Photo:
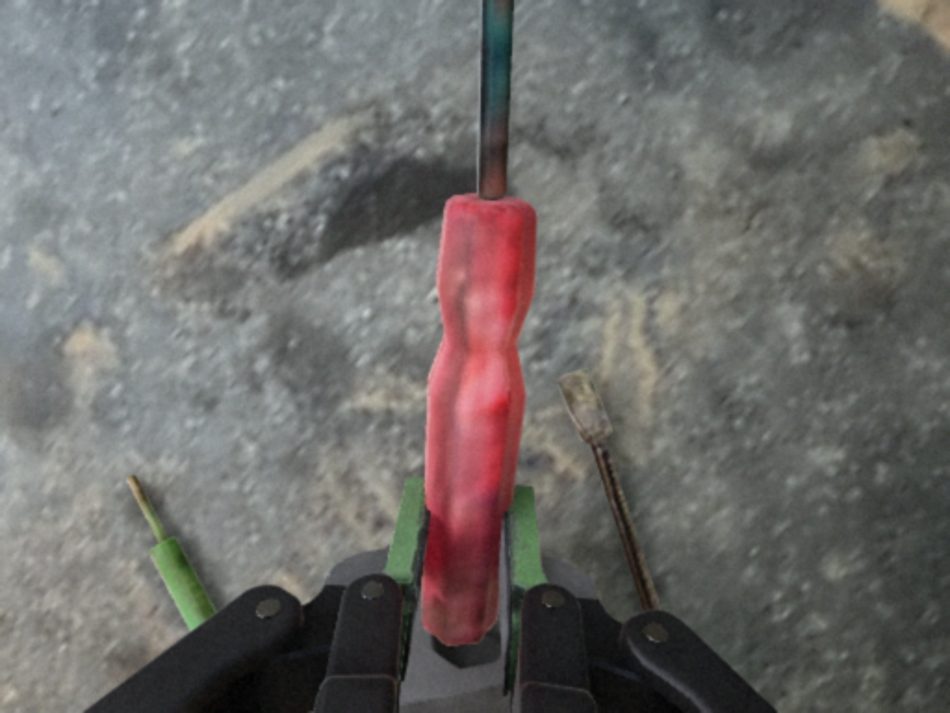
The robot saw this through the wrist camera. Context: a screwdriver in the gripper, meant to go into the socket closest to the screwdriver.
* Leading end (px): (458, 615)
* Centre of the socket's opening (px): (471, 624)
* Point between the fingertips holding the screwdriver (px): (465, 515)
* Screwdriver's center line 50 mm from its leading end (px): (467, 486)
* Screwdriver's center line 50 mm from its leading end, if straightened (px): (440, 494)
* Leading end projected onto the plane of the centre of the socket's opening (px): (464, 654)

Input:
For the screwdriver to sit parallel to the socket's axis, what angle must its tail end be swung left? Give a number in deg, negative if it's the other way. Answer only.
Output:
8

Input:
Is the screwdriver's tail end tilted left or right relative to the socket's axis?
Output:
Right

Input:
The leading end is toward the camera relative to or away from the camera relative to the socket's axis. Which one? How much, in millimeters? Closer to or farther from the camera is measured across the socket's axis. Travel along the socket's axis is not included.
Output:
Toward, 9.6 mm

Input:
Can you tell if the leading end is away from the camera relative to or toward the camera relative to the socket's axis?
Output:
Toward

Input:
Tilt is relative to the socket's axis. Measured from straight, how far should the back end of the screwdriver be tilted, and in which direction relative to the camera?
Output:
2°, toward the camera

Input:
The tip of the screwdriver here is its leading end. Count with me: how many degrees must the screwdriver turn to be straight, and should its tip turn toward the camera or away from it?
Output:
2 degrees, away from the camera.

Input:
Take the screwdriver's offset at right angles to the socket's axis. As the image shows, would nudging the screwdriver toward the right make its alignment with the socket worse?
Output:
No
